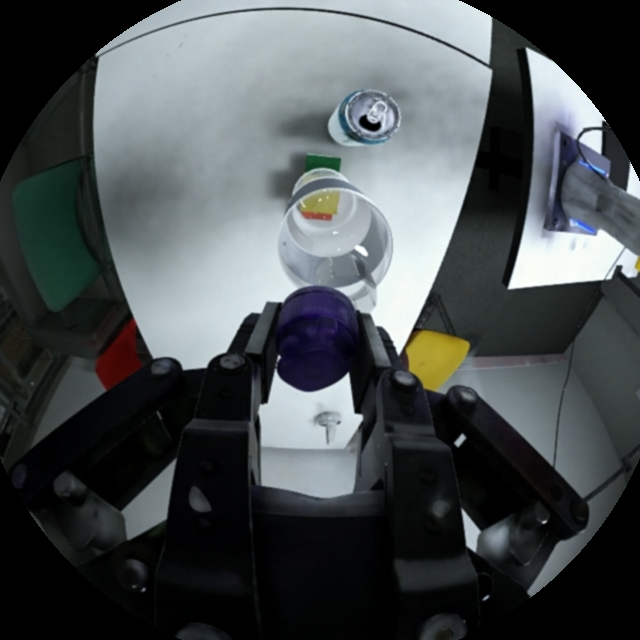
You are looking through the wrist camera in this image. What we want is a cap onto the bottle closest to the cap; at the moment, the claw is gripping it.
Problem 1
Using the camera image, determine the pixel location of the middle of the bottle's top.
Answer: [347, 300]

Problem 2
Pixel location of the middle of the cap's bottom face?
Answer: [317, 318]

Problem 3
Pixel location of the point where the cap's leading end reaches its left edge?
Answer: [279, 321]

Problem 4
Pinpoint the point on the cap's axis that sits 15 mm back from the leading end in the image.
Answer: [316, 344]

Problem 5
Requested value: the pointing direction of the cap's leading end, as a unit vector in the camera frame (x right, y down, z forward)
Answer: [0.03, -0.64, 0.77]

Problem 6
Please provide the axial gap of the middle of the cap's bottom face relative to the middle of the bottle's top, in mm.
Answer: 5

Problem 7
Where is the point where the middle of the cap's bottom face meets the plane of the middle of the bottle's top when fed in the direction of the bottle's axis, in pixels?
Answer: [317, 310]

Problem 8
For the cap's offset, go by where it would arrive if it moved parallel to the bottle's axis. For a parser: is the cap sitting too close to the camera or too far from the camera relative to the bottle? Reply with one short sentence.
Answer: It is too far from the camera.

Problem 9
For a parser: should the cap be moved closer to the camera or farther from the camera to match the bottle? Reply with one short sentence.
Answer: It should be moved closer to the camera.

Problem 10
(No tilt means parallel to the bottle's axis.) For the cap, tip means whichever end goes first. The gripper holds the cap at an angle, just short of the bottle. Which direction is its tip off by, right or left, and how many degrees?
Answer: Right, 4 degrees

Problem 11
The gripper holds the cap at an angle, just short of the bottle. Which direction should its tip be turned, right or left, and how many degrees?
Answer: Left, 4 degrees

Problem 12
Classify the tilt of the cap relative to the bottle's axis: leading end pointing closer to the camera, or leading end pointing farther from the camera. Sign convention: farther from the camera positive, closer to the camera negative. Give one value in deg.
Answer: 1
